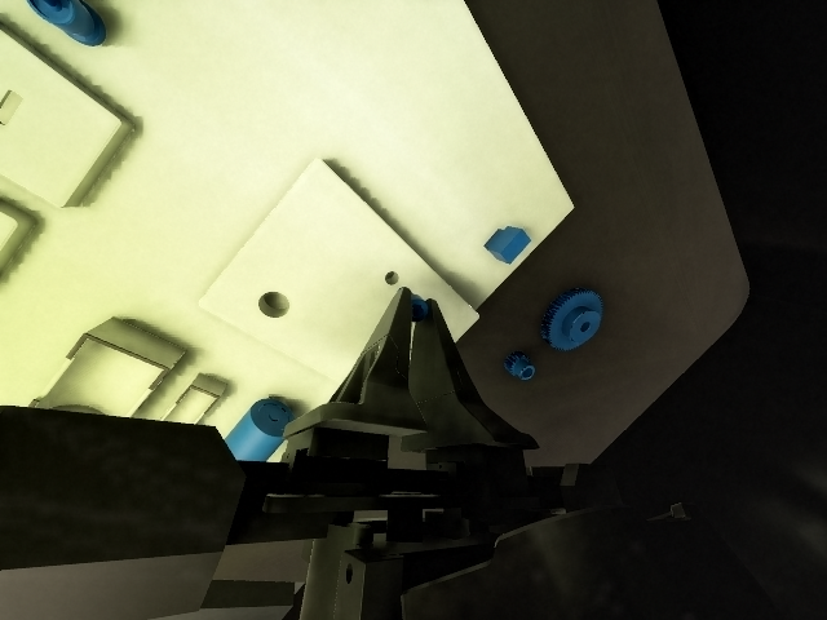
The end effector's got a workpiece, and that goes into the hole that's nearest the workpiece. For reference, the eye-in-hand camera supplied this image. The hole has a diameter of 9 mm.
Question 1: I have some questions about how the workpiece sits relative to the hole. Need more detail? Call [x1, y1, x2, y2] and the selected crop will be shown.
[350, 220, 480, 350]
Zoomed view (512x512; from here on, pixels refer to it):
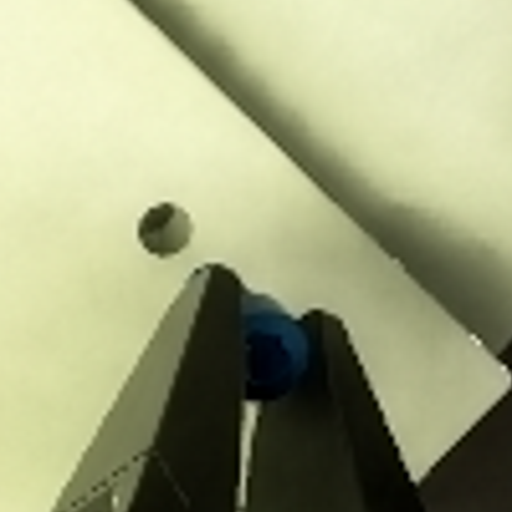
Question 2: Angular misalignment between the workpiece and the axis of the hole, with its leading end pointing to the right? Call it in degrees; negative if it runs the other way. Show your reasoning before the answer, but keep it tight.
Leading end at (211, 288)
20 mm back along its center line: (245, 335)
If it were straight, that would be at (247, 337)
The difference has a component of 2.6 px to the left
At about 7.25 px/mm, that's 2.6 / 7.25 = 0.4 mm
Its rear end leans asin(0.4 / 20) = 1° that way, so its leading end points to the right
Answer: 1
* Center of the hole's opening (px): (166, 230)
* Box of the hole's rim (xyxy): [139, 204, 192, 256]
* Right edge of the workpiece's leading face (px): (238, 285)
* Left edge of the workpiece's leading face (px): (183, 290)
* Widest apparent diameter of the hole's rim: 54 px
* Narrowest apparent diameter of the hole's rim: 51 px
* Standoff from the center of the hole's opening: 20.1 mm
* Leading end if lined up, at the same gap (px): (194, 268)
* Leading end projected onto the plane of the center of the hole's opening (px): (181, 248)
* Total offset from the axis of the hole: 4.2 mm
